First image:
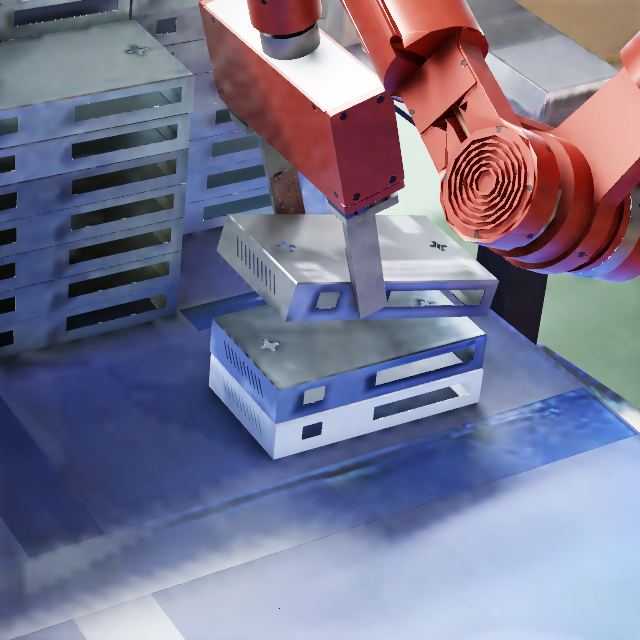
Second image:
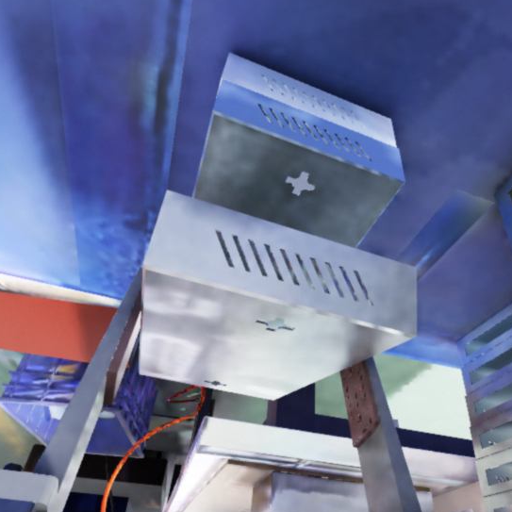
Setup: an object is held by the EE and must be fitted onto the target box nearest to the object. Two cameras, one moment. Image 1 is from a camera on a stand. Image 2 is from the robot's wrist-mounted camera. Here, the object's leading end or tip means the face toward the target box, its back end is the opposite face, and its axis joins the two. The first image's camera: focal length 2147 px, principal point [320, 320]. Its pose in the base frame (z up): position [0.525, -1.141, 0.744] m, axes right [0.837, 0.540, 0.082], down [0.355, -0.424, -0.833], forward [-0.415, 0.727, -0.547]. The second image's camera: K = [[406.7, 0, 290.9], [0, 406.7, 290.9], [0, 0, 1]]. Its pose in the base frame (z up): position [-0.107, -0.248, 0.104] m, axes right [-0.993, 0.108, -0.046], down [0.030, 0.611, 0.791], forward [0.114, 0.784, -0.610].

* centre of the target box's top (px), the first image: [350, 325]
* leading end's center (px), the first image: [352, 283]
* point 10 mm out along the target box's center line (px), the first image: [351, 313]
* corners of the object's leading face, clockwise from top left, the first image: [216, 250], [413, 249], [486, 316], [284, 321]
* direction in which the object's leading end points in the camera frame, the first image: [-0.27, 0.86, 0.43]
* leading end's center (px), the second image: [245, 309]
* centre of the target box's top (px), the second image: [259, 263]
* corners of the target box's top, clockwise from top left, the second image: [211, 110], [406, 182], [285, 344], [163, 315]
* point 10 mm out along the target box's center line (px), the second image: [258, 276]
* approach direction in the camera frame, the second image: [0.05, -0.79, 0.61]
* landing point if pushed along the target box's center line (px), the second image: [253, 255]
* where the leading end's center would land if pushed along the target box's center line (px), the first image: [347, 331]
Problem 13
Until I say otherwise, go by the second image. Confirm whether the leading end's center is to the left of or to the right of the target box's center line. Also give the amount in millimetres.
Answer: left, 4.3 mm
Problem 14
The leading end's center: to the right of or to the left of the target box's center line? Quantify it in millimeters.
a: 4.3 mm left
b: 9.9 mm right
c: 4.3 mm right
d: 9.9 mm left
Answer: a
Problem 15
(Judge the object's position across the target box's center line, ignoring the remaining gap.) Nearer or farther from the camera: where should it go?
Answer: farther
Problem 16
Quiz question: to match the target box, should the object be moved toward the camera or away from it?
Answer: Away from it
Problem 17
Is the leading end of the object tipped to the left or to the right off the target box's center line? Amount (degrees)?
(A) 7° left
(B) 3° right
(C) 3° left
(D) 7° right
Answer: B
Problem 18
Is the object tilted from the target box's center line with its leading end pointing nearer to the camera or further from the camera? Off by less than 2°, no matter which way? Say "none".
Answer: nearer
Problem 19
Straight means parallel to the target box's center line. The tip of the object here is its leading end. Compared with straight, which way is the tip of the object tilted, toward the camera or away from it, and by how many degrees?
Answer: Toward the camera, 13°
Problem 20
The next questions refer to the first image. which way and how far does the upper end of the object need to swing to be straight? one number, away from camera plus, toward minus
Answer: -7°
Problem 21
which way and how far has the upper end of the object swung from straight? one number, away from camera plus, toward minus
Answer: +7°
